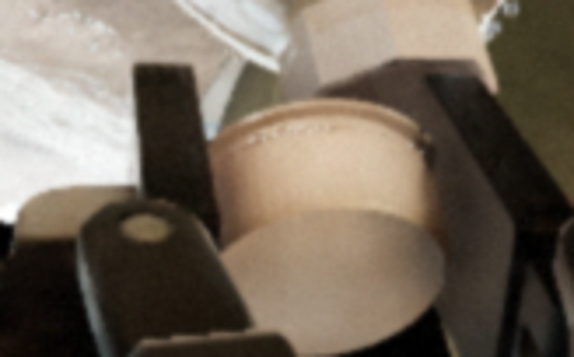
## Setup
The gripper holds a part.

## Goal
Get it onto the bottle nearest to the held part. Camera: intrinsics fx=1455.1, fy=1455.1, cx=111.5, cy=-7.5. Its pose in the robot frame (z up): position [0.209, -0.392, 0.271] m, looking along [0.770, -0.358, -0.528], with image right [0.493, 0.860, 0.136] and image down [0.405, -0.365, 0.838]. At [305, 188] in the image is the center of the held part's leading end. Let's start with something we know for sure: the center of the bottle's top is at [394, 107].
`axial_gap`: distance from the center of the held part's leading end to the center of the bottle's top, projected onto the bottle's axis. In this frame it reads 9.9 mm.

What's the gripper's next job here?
Tilt the part's back end 16° further from the camera, pivoting on its leading end. Shift the part 0.0122 m to the right and 0.0054 m further from the camera. Then push it straight on.
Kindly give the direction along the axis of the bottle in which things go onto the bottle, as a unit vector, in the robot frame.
[0.00, 0.00, -1.00]
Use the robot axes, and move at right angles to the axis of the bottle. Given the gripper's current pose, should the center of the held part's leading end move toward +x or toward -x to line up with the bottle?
+x
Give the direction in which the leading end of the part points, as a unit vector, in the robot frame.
[0.26, -0.09, -0.96]
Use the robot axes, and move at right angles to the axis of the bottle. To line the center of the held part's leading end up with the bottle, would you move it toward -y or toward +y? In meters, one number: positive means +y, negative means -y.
0.0102
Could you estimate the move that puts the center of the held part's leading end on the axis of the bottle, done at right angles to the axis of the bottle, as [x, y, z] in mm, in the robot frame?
[8.5, 10.2, 0.0]
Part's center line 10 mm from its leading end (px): [321, 258]
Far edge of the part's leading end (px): [328, 265]
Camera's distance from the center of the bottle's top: 17.8 cm
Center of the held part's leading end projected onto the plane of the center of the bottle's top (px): [288, 112]
